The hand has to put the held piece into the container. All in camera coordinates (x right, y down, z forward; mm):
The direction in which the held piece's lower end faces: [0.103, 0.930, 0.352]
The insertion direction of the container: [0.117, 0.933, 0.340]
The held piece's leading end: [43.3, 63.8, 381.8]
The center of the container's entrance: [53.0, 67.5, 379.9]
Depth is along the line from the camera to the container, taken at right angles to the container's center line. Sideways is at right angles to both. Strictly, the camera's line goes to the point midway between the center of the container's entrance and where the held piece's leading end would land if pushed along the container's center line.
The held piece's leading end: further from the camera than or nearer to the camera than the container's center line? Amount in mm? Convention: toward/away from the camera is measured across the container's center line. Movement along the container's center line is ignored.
further, 2.3 mm
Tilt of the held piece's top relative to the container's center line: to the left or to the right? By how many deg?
right, 1°
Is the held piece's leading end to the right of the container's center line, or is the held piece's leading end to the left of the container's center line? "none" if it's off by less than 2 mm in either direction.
left
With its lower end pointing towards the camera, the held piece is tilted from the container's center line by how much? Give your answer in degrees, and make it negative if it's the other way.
-1
